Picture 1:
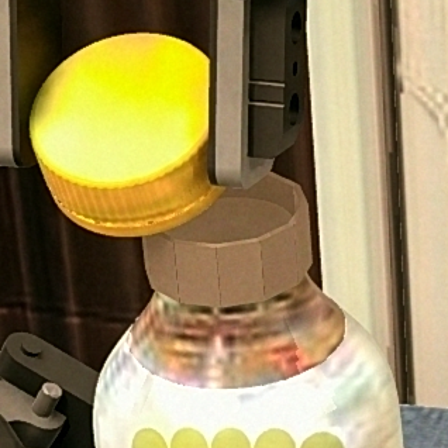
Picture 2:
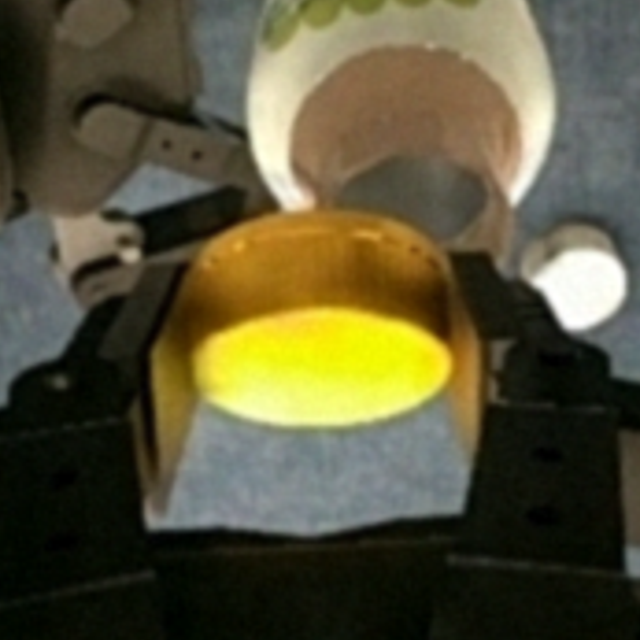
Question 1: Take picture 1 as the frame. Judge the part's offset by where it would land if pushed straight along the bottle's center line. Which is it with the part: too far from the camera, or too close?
Too far from the camera, 5 mm.
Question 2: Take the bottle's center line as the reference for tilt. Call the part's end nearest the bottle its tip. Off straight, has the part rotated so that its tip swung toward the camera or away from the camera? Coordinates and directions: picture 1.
Away from the camera
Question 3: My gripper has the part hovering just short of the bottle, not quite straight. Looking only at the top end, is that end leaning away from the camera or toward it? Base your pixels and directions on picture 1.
Toward the camera.
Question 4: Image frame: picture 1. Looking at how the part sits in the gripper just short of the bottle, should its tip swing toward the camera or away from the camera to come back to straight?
Its tip should swing 24° toward the camera.
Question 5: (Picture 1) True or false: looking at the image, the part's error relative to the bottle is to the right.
False
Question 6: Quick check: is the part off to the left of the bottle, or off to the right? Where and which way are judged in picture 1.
It's off to the left.
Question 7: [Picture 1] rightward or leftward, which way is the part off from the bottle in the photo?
leftward
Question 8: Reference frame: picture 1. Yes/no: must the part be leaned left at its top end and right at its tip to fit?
no
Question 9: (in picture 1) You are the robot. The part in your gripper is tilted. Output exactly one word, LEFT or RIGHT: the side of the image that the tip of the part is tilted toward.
RIGHT
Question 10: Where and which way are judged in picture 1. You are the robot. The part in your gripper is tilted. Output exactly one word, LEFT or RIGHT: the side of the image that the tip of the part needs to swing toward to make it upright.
LEFT
